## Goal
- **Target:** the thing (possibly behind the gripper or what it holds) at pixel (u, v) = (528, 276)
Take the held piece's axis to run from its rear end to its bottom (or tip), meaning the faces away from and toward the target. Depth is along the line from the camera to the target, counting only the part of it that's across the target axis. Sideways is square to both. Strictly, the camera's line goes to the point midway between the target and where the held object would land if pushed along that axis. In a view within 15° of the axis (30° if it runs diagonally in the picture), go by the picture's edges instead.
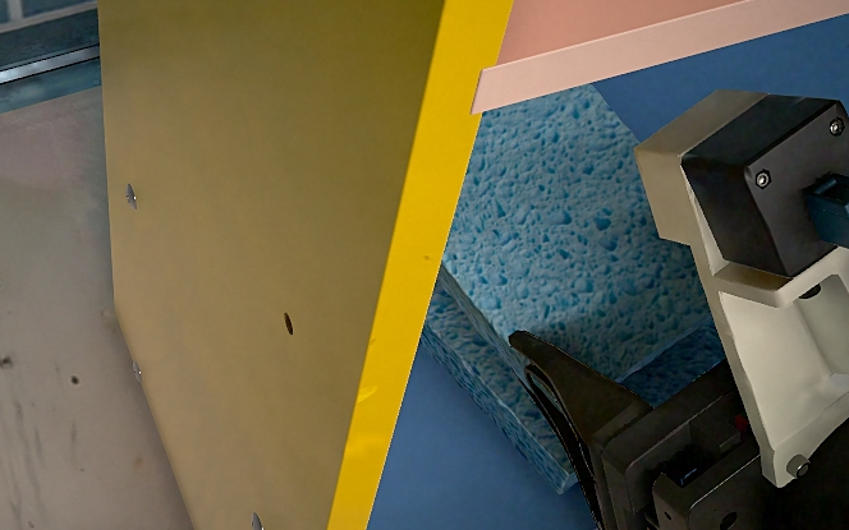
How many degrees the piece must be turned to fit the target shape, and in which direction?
2.0° counterclockwise
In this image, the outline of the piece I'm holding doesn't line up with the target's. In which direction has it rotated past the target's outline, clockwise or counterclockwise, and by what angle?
Clockwise, 2.0°.
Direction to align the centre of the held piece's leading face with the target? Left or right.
right
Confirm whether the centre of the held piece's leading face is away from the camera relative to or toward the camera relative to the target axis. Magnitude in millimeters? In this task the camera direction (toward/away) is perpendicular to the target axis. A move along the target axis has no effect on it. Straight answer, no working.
7.3 mm away
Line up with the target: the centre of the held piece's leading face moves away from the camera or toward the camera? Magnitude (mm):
7.3 mm toward
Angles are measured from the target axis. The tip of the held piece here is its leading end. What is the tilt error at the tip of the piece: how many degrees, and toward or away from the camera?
10.5° away from the camera
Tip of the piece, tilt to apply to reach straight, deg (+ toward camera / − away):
10.5°
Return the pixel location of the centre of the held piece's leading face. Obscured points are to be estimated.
(529, 214)
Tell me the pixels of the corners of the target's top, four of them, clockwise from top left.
(319, 209), (493, 98), (743, 345), (568, 478)
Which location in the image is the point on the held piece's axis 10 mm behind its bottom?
(534, 201)
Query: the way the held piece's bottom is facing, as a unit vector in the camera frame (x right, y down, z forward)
[0.00, 0.33, 0.94]
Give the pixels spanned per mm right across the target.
3.1
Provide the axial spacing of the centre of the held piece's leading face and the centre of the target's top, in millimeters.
22.8
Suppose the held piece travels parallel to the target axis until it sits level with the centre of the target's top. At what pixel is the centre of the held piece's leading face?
(516, 252)
